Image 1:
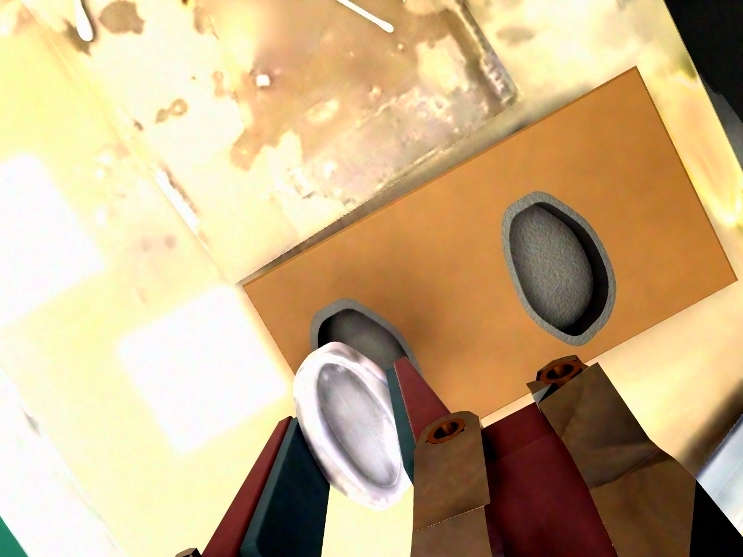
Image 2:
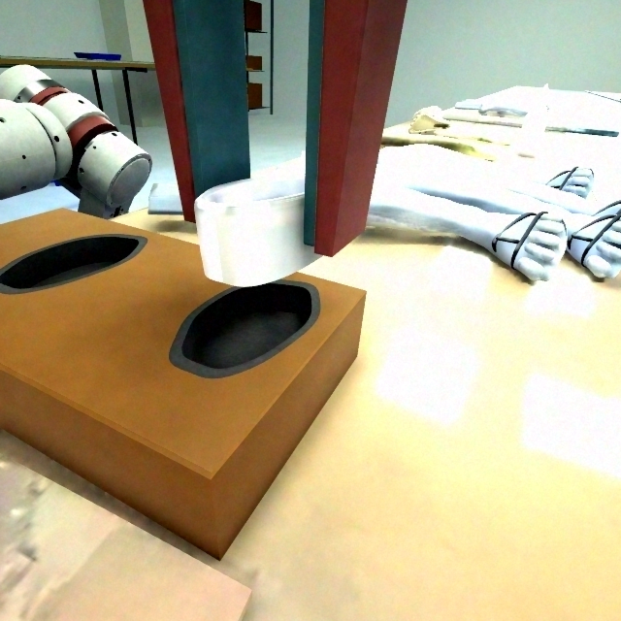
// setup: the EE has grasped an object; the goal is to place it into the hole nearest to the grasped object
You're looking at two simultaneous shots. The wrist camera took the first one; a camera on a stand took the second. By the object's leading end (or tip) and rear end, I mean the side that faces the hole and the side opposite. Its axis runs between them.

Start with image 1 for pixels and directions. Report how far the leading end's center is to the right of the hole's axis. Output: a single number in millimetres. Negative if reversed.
-3.6

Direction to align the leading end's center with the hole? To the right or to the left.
right

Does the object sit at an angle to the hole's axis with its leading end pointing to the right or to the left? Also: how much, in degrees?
0 deg

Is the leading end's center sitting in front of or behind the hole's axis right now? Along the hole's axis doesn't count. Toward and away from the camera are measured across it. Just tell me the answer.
behind

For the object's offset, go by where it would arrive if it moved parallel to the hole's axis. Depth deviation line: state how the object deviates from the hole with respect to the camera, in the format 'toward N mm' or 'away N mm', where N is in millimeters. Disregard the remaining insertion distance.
away 5.5 mm

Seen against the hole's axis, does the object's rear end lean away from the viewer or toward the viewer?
toward
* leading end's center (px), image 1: (358, 413)
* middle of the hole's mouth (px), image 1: (369, 373)
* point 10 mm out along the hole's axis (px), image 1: (369, 382)
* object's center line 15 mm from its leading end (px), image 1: (358, 432)
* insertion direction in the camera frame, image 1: [-0.02, -0.10, 1.00]
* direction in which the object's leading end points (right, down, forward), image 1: [-0.02, -0.06, 1.00]
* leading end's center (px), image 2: (275, 245)
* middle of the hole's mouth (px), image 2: (252, 317)
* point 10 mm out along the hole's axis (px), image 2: (251, 287)
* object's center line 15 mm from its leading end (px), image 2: (274, 188)
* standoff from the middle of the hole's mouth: 22.7 mm
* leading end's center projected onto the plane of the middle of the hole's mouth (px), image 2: (274, 317)
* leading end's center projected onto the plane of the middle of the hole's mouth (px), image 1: (359, 388)
